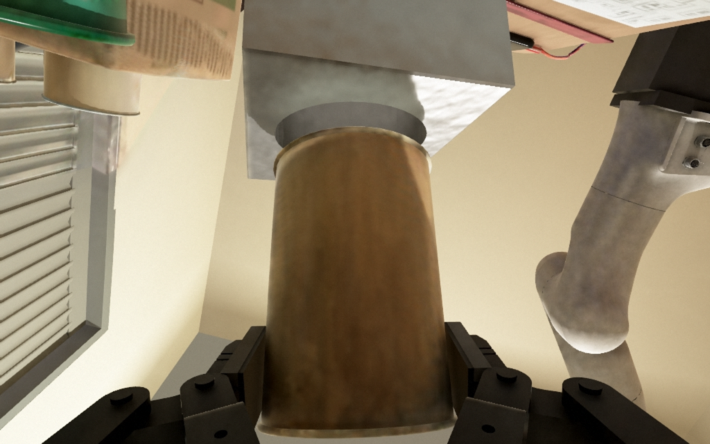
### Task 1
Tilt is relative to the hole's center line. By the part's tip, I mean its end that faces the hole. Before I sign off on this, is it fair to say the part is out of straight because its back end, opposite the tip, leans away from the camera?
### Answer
No
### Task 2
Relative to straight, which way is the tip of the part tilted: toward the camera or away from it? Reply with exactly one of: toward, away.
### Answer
away
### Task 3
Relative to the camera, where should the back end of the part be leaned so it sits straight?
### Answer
Away from the camera
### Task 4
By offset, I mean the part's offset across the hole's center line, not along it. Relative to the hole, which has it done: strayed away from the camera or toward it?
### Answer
toward
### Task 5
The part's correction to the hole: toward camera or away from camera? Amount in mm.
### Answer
Away from camera, 5 mm.
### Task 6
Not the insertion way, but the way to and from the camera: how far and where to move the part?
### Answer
5 mm farther from the camera
